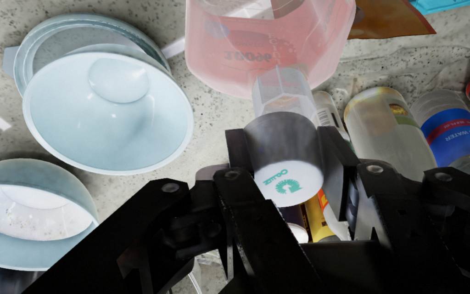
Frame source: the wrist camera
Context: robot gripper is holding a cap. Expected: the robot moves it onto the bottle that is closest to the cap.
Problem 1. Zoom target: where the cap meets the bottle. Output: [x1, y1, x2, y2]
[190, 30, 340, 180]
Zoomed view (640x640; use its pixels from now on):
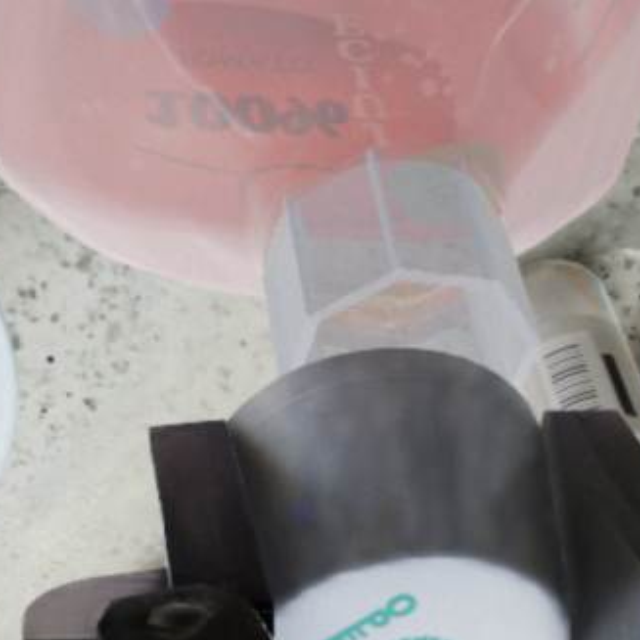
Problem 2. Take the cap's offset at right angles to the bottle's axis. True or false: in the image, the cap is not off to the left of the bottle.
False
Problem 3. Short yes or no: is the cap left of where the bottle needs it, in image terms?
Yes
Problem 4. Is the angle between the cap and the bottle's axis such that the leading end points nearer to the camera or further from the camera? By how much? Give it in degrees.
0°
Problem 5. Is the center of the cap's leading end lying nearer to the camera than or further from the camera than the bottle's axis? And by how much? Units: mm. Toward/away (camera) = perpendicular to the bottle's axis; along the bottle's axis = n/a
4.2 mm nearer
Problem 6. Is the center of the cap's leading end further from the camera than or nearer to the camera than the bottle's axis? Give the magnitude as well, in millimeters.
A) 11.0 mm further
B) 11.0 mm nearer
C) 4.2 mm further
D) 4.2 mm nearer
D
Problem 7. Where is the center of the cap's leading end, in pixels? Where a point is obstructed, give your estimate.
[372, 471]
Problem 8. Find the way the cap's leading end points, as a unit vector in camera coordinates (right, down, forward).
[-0.06, -0.73, 0.68]
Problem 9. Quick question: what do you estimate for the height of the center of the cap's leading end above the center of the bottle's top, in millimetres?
17.2
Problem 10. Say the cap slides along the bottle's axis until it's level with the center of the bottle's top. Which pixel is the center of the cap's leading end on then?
[348, 352]
